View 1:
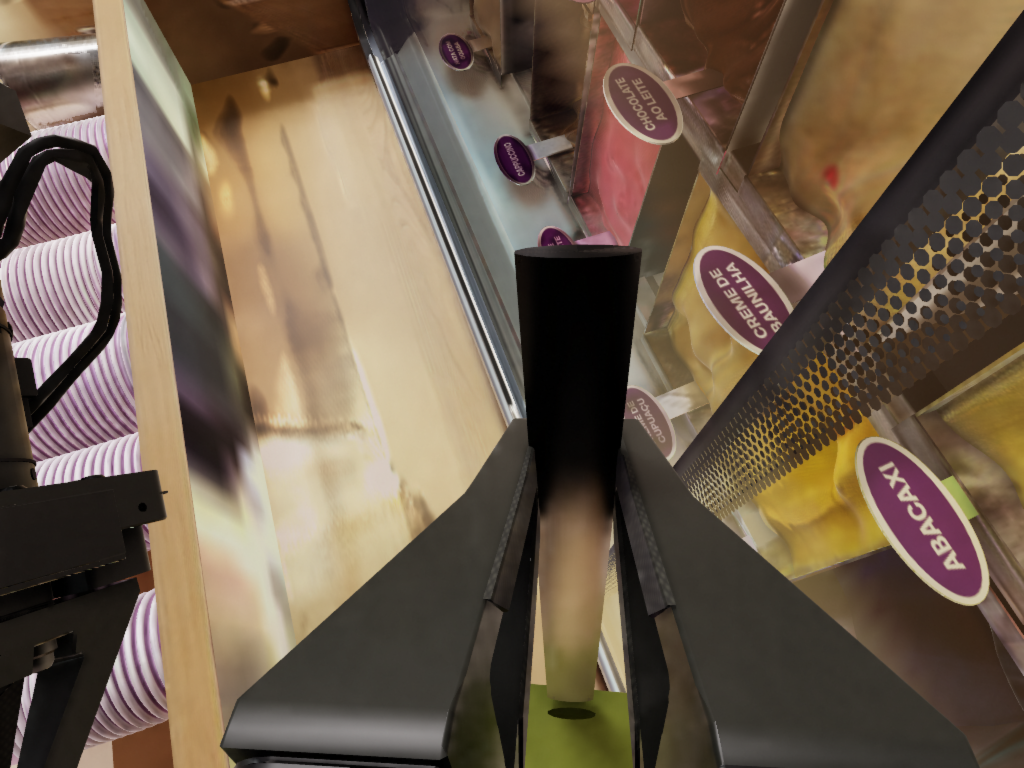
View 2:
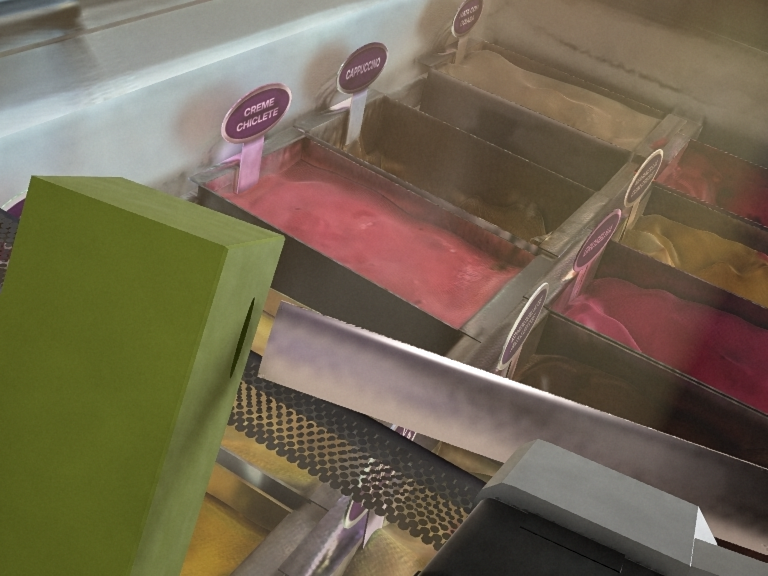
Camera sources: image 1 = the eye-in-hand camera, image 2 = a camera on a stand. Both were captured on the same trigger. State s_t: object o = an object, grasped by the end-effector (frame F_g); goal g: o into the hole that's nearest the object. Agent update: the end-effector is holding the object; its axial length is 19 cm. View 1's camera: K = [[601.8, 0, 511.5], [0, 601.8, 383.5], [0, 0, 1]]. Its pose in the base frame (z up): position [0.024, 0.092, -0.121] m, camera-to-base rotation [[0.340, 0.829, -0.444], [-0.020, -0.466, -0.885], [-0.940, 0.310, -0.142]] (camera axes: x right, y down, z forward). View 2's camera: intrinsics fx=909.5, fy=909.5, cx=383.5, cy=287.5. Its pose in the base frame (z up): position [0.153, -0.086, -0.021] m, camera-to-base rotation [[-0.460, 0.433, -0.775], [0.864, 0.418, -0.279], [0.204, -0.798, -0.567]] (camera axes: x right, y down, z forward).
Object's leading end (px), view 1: [570, 697]
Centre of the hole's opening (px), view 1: [571, 713]
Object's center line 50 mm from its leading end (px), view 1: [571, 646]
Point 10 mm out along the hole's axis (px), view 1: [571, 708]
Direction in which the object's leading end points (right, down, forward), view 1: [0.07, 0.68, 0.73]
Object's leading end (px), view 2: [269, 338]
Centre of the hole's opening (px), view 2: [242, 338]
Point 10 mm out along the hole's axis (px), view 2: [289, 356]
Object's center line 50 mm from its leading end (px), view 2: [509, 422]
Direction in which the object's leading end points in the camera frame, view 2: [-0.94, -0.33, 0.04]
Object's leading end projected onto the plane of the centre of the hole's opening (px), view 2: [250, 331]
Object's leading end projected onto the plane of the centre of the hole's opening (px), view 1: [570, 699]

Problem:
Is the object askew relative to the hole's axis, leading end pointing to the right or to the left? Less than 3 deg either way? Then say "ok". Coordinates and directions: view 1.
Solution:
ok

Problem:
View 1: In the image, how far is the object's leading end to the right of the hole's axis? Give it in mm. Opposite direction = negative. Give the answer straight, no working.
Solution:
-0.2

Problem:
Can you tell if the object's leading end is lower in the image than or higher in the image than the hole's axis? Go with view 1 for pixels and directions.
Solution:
Higher

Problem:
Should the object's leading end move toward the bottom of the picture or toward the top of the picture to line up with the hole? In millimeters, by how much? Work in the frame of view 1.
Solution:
Down, 4.6 mm

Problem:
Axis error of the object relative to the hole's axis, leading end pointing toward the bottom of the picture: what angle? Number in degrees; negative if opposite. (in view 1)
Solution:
+6

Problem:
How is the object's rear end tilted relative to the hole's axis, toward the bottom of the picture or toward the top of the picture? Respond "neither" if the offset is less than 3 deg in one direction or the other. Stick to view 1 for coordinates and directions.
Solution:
Up
